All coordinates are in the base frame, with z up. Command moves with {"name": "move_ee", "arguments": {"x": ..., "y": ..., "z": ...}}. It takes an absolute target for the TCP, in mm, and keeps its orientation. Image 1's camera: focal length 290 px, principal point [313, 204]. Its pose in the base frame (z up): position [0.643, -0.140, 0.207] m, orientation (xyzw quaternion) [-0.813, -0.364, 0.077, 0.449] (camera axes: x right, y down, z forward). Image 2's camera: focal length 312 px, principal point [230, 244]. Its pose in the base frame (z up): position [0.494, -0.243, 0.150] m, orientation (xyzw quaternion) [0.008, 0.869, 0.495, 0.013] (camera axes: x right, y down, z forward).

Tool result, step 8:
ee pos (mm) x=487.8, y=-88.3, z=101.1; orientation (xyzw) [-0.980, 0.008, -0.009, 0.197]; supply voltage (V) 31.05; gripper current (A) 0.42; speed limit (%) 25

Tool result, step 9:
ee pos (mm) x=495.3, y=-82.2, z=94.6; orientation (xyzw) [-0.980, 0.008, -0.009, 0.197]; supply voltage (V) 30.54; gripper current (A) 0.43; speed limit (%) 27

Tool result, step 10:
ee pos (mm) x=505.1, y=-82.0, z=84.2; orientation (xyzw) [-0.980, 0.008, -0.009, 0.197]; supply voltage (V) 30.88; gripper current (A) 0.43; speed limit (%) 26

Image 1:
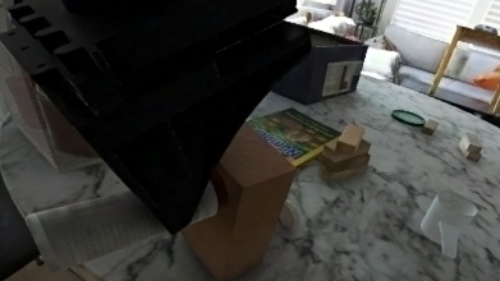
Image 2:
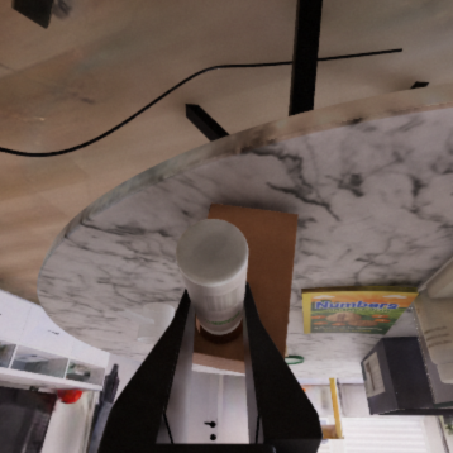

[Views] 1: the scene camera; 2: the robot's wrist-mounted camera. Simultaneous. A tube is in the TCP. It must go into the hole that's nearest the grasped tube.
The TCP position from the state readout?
x=505.1, y=-82.0, z=84.2

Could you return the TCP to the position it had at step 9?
{"name": "move_ee", "arguments": {"x": 495.3, "y": -82.2, "z": 94.6}}

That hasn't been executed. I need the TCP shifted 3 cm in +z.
{"name": "move_ee", "arguments": {"x": 505.1, "y": -82.0, "z": 114.2}}
